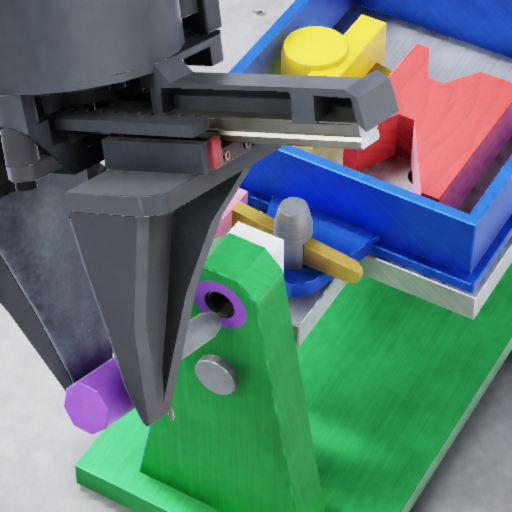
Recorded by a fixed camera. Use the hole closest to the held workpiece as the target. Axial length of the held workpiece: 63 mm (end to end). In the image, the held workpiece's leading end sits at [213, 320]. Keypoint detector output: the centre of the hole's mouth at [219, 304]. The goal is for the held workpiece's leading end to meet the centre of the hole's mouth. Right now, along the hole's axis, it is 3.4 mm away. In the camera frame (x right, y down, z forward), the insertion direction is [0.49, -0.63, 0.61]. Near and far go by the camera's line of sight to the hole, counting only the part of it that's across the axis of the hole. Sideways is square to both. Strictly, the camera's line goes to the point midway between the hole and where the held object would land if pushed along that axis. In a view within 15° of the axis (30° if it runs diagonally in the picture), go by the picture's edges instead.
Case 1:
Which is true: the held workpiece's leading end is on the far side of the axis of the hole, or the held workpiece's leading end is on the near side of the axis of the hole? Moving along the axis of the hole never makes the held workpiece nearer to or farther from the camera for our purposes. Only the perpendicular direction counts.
Far side
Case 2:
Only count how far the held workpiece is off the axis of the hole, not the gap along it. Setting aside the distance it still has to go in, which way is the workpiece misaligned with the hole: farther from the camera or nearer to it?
Farther
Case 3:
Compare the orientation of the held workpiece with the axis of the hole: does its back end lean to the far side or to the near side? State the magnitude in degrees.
16° to the near side
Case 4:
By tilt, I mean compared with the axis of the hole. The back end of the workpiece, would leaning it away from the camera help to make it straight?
Yes
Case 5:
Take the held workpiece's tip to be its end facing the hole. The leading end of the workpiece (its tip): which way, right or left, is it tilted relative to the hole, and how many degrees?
Right, 12°
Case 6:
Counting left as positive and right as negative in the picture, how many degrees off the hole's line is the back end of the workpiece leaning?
12°
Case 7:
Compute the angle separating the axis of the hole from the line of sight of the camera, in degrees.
55
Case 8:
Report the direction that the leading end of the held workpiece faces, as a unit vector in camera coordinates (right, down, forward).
[0.51, -0.34, 0.79]
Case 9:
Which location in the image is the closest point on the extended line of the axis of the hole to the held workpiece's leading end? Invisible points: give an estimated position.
[213, 311]
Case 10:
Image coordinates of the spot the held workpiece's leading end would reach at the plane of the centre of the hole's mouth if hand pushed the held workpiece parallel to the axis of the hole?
[219, 312]
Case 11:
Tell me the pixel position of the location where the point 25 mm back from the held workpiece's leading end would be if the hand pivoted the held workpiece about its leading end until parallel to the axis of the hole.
[169, 378]
